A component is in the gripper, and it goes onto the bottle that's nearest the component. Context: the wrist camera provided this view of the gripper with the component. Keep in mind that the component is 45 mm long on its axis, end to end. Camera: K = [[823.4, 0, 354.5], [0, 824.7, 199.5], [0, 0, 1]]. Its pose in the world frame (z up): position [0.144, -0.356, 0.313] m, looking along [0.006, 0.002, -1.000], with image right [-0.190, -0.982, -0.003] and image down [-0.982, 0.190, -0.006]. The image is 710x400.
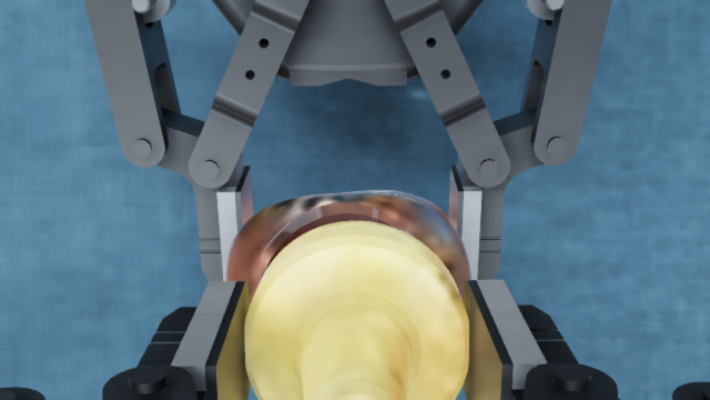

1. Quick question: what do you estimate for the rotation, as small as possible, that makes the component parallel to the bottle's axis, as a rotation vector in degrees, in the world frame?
[2, 9, 0]

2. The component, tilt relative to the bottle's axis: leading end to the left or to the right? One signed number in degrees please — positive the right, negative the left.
0.0

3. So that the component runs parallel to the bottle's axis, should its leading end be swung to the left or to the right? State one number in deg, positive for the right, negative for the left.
0.0

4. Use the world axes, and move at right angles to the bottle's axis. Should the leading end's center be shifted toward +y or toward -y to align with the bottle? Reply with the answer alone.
+y

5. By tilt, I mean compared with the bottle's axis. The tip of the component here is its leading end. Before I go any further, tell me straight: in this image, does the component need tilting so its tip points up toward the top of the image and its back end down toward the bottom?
No

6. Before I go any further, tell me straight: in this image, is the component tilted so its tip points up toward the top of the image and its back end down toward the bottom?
Yes

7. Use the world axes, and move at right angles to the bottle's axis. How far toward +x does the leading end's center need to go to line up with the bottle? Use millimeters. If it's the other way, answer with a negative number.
3.5

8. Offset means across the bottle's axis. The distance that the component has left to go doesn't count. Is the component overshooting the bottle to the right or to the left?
right

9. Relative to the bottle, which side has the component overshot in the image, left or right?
Right

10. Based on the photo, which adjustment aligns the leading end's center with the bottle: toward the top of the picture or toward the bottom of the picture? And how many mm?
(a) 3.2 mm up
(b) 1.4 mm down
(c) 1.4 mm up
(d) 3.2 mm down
a

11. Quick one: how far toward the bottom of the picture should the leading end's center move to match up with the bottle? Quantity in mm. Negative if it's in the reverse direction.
-3.2

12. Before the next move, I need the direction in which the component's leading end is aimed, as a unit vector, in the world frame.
[0.15, -0.03, -0.99]

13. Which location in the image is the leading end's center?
(356, 324)

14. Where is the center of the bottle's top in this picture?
(347, 303)

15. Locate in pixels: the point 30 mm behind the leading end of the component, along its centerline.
(356, 380)

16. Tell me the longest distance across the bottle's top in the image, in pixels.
178 px

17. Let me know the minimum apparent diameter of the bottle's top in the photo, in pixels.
174 px

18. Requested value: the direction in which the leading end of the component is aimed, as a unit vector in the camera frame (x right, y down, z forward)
[0.00, -0.15, 0.99]

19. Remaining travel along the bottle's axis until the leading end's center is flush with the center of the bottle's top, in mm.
Can't tell exactly when looking along the axis: about 0 to 13 mm. A look from the side would help.

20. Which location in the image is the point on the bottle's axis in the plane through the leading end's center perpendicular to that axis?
(347, 308)

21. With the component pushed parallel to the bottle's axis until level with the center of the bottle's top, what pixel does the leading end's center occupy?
(356, 318)
